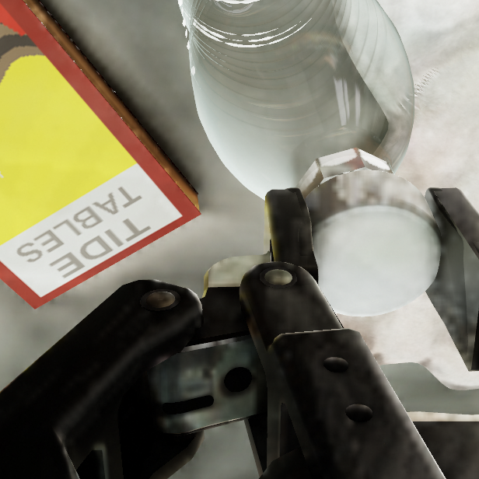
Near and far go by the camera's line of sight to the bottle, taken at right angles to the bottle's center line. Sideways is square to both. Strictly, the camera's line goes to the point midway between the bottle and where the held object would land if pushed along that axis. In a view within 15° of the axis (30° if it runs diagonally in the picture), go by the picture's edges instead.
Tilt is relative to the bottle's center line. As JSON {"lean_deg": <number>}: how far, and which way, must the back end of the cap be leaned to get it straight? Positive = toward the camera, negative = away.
{"lean_deg": -5}
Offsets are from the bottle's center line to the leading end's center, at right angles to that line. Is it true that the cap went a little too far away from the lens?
No
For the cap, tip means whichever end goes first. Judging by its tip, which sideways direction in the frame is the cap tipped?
Right
